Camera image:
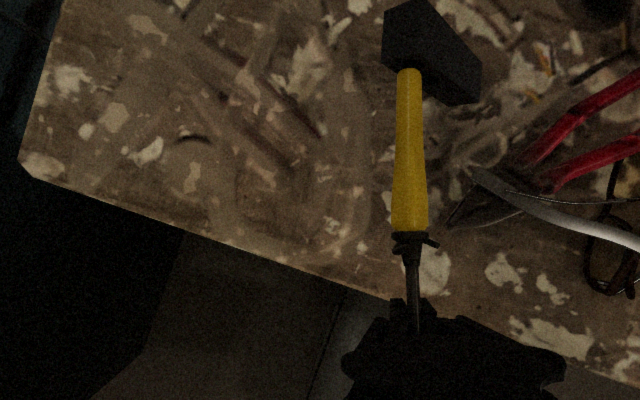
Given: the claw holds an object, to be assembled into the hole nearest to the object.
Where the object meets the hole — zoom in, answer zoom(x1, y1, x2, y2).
zoom(340, 30, 470, 160)
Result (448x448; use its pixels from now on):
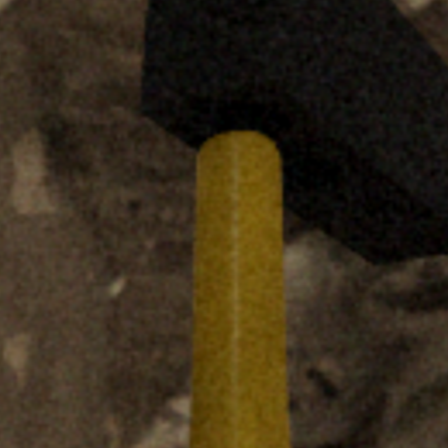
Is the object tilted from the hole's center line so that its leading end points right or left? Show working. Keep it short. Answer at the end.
Leading end at [238, 147]
30 mm back along its center line: [240, 316]
If it were straight, that would be at [225, 319]
The difference has a component of 14.4 px right
At about 5.94 px/mm, that's 14.4 / 5.94 = 2.4 mm
Its tail end leans asin(2.4 / 30) = 5° that way, so its leading end points left
Answer: left
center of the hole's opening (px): [240, 123]
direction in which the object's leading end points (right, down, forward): [0.00, -1.00, 0.05]
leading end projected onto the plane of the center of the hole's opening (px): [240, 123]
